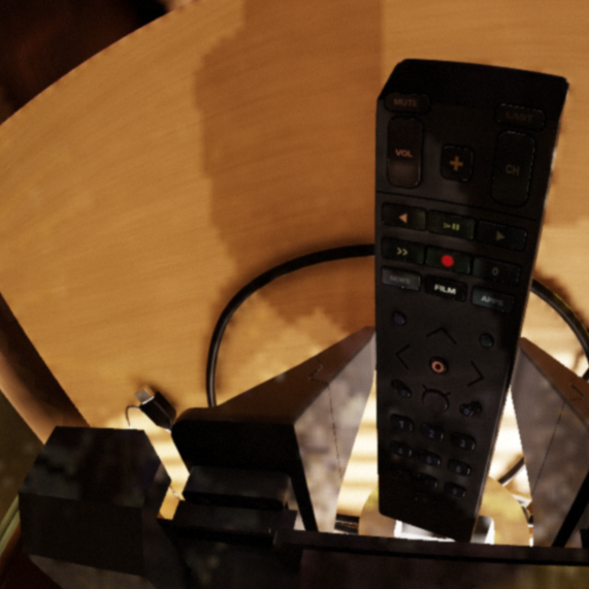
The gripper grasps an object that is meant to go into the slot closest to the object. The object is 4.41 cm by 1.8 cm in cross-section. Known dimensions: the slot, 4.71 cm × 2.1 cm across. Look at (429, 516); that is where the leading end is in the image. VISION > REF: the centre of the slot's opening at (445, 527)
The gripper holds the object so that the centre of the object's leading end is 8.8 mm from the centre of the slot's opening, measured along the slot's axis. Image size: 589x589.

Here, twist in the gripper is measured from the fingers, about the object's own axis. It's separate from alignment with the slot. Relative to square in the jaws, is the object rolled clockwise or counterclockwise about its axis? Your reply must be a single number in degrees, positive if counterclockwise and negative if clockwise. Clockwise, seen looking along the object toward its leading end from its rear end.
-18

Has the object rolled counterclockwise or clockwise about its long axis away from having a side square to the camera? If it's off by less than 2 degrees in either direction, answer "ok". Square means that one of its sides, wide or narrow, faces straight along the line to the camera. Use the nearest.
Clockwise

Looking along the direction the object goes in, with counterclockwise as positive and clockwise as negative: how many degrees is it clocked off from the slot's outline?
-12°

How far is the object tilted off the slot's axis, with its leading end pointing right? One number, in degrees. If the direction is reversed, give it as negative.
1

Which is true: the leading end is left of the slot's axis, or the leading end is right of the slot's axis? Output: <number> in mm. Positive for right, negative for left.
-8.6

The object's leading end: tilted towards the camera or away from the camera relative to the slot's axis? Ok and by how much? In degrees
0 degrees

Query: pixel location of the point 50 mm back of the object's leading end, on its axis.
(437, 441)

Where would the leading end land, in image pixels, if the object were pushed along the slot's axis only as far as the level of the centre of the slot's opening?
(427, 526)
